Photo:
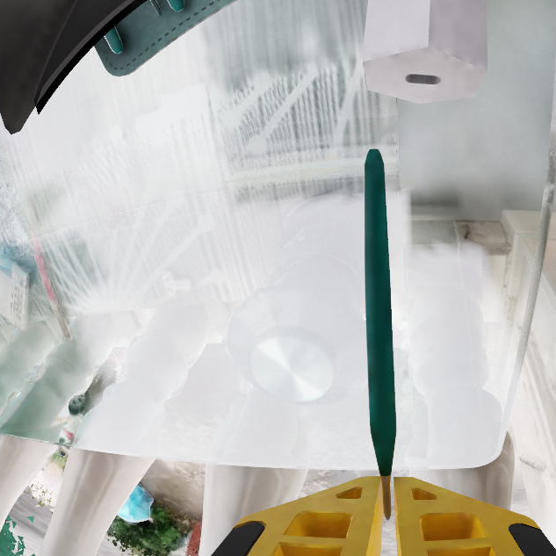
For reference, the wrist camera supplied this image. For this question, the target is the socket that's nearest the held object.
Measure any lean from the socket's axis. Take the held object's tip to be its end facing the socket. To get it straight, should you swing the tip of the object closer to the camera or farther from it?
farther
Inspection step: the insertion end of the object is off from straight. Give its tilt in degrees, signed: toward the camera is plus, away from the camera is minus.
6°
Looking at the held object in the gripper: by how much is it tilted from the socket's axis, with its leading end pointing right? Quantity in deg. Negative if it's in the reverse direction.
-5
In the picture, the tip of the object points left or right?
left
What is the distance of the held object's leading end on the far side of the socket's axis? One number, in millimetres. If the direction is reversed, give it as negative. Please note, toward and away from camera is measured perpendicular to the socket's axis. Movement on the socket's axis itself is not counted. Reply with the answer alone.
-4.5
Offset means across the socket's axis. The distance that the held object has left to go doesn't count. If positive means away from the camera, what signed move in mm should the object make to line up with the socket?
+4.5 mm
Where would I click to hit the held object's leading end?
x=373, y=149
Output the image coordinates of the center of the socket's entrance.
x=422, y=79
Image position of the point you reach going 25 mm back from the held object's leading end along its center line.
x=377, y=276
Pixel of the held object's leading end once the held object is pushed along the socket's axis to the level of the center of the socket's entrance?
x=379, y=67
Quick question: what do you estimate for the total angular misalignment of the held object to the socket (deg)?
8
